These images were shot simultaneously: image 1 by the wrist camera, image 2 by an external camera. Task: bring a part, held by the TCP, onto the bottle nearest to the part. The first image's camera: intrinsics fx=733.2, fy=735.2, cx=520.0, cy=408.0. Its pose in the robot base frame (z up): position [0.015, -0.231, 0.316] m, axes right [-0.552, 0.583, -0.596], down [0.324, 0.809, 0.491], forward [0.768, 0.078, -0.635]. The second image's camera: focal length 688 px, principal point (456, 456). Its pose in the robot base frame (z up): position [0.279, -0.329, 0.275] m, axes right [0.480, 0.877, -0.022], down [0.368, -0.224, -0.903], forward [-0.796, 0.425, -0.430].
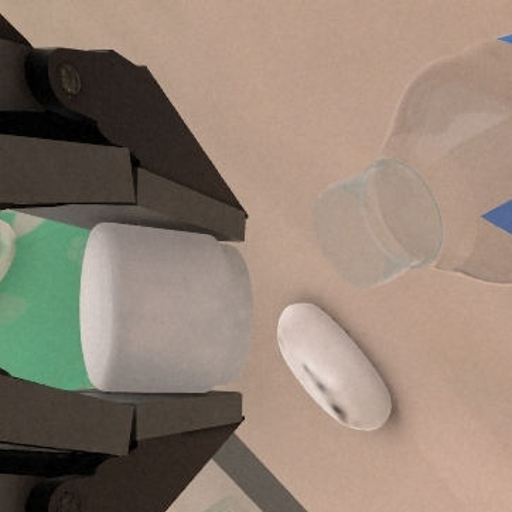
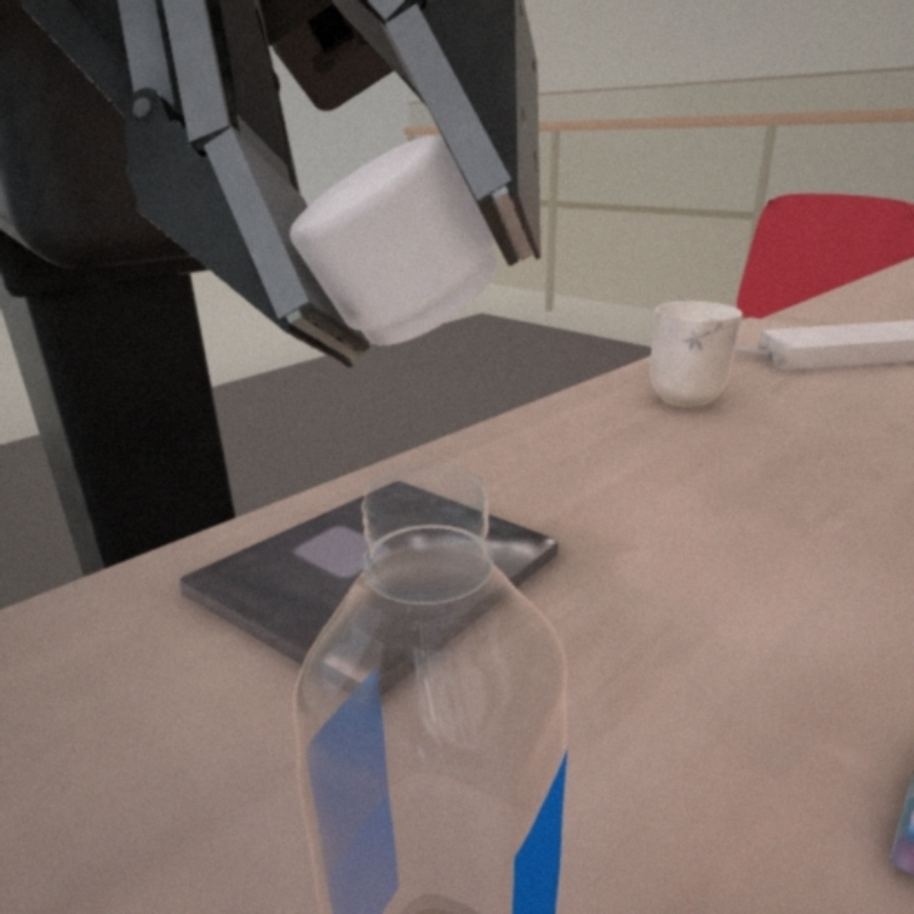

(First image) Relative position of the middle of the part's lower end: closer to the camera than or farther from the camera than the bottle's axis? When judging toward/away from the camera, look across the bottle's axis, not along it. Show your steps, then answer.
The first image: leading end at (227, 315), bottle at (354, 236)
The second image: leading end at (431, 298), bottle at (425, 497)
Let g be the gap along the axis, d the offset away from the first image's camera, and s the offset downward in the first image
s ≈ 3.7 mm
In the first image it looks 30.8 mm out along the axis: 0.81 g + 0.58 d - 0.01 s = 30.8
In the second image it looks 38.1 mm out along the axis: 0.88 g - 0.47 d + 0.08 s = 38.1
Solving: g = 40.9 mm, d = -3.9 mm
Answer: closer
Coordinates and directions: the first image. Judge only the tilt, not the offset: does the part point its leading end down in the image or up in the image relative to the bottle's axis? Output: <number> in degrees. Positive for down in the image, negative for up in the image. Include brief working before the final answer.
Leading end at (227, 315)
20 mm back along its center line: (121, 308)
If it were straight, that would be at (139, 358)
The difference has a component of 53.7 px up in the image
At about 5.53 px/mm, that's 53.7 / 5.53 = 9.7 mm
Its back end leans asin(9.7 / 20) = 29° that way, so its leading end points down in the image
Answer: 29
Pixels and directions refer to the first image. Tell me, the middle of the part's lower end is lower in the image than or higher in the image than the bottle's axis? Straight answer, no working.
lower
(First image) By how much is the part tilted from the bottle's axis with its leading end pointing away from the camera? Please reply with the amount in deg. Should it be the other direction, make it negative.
-4
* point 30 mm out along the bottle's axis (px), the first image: (254, 283)
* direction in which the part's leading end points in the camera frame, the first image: [0.76, -0.01, 0.65]
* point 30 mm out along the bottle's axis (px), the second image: (418, 361)
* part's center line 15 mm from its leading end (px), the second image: (389, 230)
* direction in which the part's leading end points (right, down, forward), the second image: [0.48, 0.71, 0.52]
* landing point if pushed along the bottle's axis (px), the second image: (438, 486)
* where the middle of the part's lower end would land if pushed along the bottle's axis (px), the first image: (370, 246)
